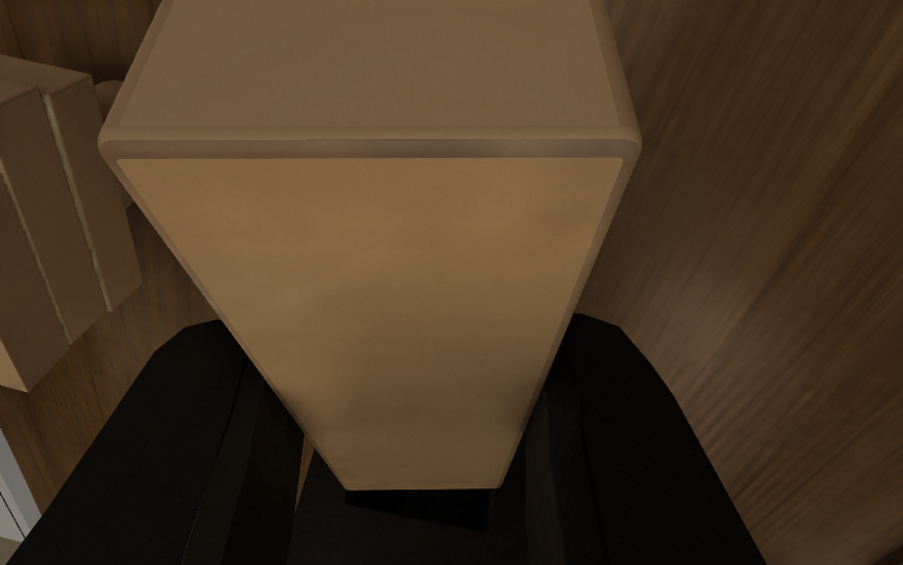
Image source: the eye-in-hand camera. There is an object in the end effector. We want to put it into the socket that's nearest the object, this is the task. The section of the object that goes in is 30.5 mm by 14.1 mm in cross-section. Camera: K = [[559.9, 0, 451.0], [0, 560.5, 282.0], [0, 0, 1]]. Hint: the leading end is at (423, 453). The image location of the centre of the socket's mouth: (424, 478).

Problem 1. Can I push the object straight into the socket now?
Not yet. Turn the object 11.2° clockwise, as seen from its back end. Then slide it straight in.
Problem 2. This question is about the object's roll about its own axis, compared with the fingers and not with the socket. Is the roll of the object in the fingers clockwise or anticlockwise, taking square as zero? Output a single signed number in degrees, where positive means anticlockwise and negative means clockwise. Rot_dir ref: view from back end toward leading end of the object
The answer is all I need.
0.5
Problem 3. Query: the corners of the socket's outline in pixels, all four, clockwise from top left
(363, 428), (501, 455), (490, 533), (343, 503)
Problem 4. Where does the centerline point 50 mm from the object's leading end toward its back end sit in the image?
(414, 349)
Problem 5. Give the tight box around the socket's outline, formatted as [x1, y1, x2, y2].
[343, 428, 501, 533]
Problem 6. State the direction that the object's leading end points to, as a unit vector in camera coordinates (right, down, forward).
[-0.02, 0.52, 0.85]
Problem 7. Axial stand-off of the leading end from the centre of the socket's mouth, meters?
Can't tell exactly from nearly end-on: roughly 0.0110 to 0.0250 m. A side view would settle it.
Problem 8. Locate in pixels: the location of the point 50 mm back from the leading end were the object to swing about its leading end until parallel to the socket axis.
(424, 355)
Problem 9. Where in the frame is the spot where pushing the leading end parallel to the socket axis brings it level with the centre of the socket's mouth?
(423, 476)
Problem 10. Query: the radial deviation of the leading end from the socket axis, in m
0.0006 m
